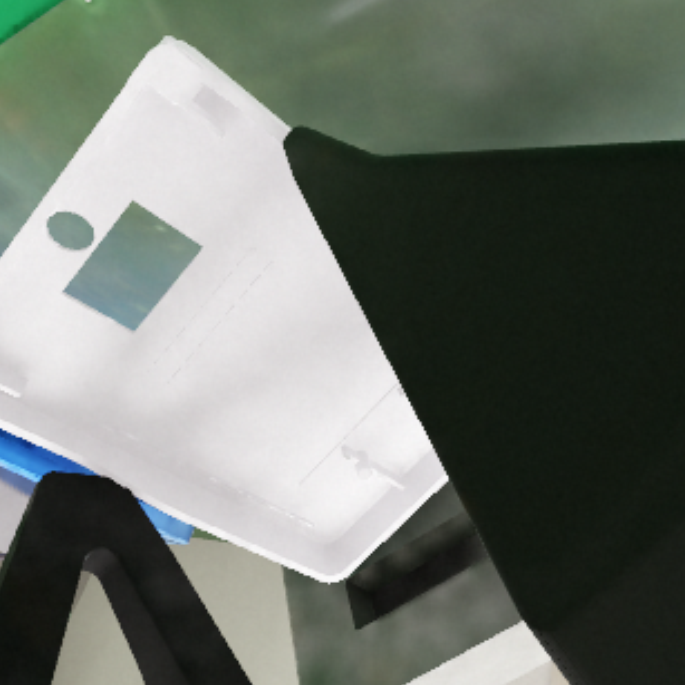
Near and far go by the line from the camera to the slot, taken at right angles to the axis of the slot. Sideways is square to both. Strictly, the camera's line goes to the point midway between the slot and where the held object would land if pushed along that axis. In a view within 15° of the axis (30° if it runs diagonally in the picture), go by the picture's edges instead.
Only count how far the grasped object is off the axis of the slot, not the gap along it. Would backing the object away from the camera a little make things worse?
Yes

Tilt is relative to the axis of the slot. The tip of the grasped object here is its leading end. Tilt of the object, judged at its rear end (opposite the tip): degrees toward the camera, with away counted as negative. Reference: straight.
-14°

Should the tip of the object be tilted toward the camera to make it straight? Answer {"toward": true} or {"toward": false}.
{"toward": false}

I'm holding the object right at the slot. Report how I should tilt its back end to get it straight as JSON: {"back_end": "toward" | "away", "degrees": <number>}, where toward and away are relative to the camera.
{"back_end": "toward", "degrees": 14}

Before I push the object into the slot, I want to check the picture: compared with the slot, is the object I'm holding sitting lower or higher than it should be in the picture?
higher

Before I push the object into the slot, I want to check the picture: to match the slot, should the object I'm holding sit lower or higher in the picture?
lower

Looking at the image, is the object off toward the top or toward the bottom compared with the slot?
It's off toward the top of the image.

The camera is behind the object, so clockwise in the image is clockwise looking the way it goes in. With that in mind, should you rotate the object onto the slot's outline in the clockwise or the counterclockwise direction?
Rotate it in the clockwise direction.

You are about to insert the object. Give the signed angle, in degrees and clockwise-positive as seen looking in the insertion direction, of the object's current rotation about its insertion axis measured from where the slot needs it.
-5°
